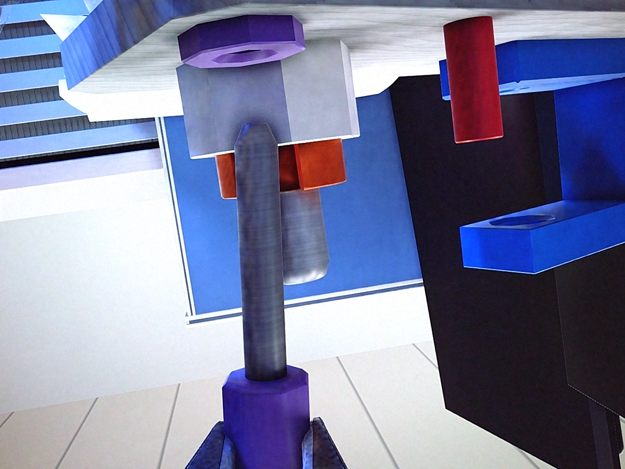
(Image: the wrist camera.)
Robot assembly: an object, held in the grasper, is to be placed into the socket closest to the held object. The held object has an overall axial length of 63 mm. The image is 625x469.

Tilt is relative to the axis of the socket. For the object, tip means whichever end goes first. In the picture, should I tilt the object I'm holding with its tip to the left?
Yes

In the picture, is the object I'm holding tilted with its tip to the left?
No

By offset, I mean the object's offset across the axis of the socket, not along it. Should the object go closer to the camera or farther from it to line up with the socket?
Closer

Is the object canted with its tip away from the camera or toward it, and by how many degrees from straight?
Tip away from the camera, 2°
